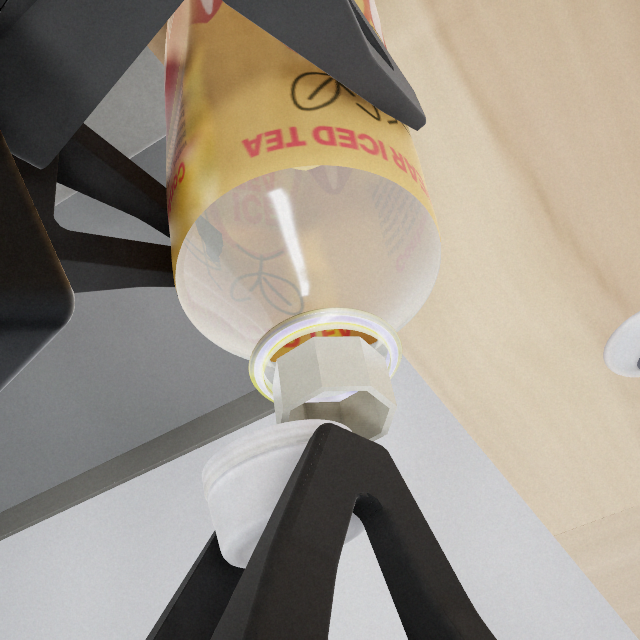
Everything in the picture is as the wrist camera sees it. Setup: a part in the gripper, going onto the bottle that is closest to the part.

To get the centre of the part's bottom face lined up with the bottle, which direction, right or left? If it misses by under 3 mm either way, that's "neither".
right

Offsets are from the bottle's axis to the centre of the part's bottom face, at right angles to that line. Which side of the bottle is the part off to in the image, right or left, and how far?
Left, 12 mm

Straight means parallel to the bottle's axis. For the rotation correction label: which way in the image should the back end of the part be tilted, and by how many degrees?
Left, 7°

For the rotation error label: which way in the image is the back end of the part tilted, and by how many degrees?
Right, 7°

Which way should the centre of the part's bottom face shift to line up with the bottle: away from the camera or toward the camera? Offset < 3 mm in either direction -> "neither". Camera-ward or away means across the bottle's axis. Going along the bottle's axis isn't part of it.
neither

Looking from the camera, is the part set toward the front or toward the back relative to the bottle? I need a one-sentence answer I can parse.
It is set toward the back.

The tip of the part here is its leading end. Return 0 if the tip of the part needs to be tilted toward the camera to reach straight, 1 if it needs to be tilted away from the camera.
1

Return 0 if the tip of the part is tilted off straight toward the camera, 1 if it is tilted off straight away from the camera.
0
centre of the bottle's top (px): [337, 422]
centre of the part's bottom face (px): [279, 459]
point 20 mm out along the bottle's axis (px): [354, 514]
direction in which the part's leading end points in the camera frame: [-0.27, -0.79, 0.54]
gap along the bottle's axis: 0.006 m
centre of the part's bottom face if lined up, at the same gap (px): [341, 446]
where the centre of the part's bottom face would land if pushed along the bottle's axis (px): [276, 434]
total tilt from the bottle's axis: 12 deg
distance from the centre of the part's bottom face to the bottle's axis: 0.012 m
